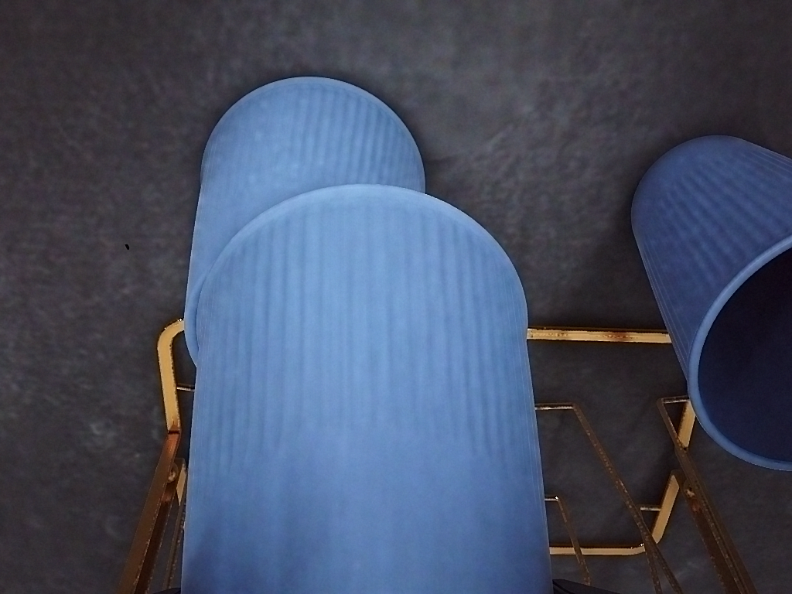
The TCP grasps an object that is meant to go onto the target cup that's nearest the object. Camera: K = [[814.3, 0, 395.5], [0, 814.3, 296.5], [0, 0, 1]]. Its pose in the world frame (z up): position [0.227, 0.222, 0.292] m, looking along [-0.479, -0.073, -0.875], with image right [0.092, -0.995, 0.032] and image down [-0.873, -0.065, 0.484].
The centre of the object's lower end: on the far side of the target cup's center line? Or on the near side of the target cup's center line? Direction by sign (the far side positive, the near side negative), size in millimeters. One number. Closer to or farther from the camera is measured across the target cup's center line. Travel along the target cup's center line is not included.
-5.0
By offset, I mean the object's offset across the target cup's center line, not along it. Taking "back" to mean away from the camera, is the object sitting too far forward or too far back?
too far forward
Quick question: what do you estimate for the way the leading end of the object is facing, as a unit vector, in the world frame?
[0.02, 0.01, -1.00]
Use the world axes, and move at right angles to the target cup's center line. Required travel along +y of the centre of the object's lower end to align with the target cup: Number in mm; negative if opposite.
18.8
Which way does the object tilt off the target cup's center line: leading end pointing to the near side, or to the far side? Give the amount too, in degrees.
Near side, 1°
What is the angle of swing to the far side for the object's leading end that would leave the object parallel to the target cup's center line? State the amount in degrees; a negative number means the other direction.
1
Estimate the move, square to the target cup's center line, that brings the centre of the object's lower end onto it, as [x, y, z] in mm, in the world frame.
[-4.7, 18.8, 0.0]
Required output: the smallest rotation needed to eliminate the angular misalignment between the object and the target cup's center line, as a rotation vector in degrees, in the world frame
[-1, 1, 0]
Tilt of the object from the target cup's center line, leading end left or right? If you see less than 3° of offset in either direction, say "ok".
ok
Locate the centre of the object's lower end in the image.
x=363, y=334
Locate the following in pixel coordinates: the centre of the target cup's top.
x=291, y=335
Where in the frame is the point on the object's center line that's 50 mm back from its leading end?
x=366, y=467
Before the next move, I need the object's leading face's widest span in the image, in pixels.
329 px
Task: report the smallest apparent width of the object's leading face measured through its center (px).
276 px
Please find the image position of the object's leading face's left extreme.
x=197, y=323
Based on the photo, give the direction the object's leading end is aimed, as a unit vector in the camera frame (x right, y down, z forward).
[-0.04, -0.50, 0.86]
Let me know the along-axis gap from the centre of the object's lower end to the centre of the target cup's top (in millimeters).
4.8 mm
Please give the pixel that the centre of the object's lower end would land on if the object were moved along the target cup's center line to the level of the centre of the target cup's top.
x=363, y=325
